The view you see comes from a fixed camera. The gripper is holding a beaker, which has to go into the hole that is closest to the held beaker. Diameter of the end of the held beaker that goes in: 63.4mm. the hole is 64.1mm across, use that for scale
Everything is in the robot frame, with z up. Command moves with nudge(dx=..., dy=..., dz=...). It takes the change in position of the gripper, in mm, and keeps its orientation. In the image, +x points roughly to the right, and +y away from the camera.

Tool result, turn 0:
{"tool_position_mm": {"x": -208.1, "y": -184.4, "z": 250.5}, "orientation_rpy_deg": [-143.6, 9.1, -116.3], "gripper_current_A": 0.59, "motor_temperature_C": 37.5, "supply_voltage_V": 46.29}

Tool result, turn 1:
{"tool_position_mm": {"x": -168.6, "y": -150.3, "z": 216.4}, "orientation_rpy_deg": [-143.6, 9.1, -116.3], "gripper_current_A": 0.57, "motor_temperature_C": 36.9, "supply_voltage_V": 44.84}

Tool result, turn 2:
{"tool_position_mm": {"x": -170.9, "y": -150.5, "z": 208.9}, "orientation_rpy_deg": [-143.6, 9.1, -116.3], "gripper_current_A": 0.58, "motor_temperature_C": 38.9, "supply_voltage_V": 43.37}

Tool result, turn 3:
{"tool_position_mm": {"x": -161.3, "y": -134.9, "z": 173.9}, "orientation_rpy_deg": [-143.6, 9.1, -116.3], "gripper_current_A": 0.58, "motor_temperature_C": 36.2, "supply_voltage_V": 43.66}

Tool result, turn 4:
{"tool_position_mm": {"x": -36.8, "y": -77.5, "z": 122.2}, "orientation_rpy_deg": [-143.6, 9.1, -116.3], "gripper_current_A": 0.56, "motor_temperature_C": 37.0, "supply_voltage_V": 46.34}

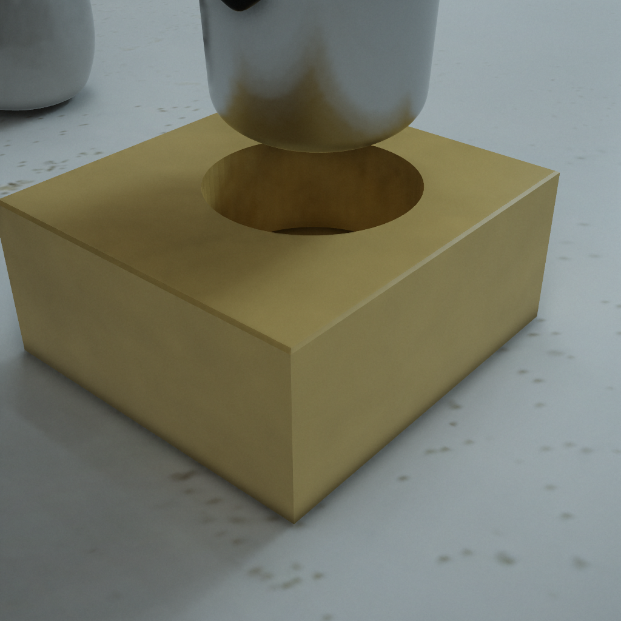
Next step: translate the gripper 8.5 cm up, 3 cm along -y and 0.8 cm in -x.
nudge(dx=-8.0, dy=-30.0, dz=85.0)

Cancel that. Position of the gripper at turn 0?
{"x": -208.1, "y": -184.4, "z": 250.5}
